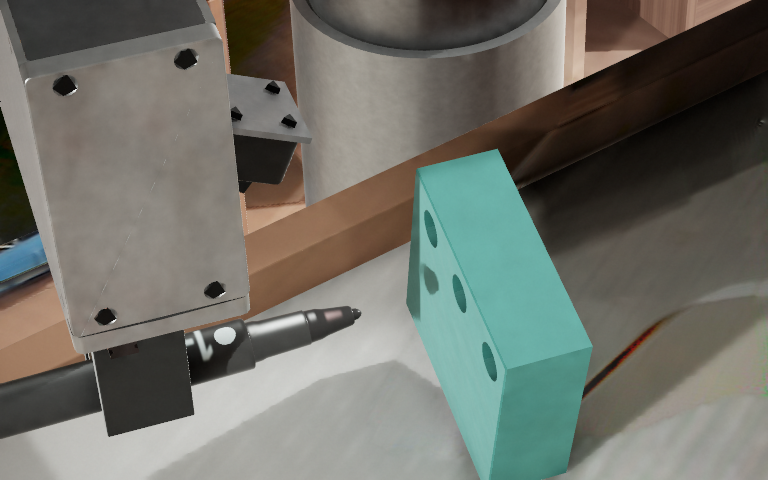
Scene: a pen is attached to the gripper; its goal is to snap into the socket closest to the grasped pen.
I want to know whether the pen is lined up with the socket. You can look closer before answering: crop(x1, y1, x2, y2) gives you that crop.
crop(210, 170, 510, 470)
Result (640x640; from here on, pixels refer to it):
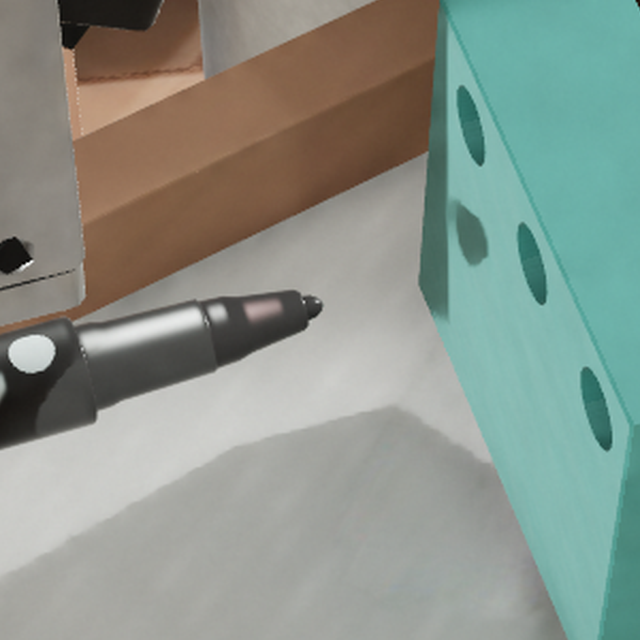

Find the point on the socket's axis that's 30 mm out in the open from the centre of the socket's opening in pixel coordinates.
(333, 315)

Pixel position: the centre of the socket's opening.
(532, 263)

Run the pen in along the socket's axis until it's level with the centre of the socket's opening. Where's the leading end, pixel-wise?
(525, 250)

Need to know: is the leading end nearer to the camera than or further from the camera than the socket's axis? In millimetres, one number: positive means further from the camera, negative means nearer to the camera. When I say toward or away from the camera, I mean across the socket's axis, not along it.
2

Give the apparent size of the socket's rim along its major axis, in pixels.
86

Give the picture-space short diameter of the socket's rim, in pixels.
21

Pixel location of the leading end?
(323, 303)

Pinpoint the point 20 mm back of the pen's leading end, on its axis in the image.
(188, 340)

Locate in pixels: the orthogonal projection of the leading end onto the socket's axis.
(329, 316)

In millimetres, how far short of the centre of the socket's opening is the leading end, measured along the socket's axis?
31 mm

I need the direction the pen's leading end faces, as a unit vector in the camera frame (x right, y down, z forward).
[0.95, -0.25, 0.19]

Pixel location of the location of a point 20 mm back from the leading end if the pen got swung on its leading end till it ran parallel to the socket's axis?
(188, 338)
